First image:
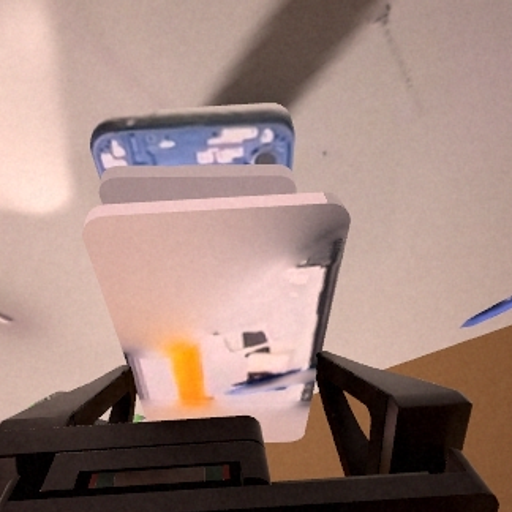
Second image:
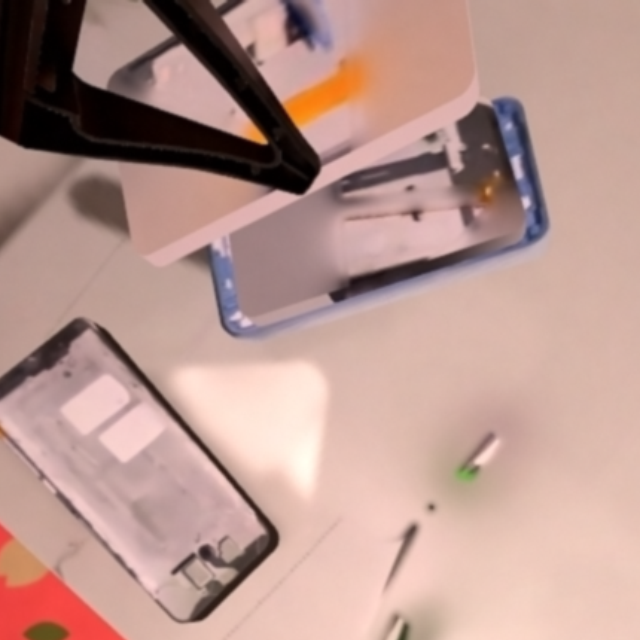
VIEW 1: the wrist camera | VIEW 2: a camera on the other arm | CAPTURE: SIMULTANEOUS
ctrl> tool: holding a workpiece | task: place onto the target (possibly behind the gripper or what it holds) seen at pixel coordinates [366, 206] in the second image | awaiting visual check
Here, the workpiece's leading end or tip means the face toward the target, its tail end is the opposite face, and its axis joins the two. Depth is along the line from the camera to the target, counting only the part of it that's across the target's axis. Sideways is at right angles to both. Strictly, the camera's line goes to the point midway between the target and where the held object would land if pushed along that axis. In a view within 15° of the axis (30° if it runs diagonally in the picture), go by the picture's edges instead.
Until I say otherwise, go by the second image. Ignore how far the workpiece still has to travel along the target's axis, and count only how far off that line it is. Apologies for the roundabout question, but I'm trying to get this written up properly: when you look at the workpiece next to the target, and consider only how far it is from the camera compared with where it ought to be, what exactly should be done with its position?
Move it closer to the camera

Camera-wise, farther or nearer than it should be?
Farther

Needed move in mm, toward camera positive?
7.7 mm

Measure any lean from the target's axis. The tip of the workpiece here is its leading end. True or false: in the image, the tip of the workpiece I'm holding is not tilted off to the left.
True

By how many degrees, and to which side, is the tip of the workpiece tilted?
8° to the right

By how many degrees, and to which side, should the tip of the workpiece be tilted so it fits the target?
8° to the left

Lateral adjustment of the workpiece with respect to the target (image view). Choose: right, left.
Right
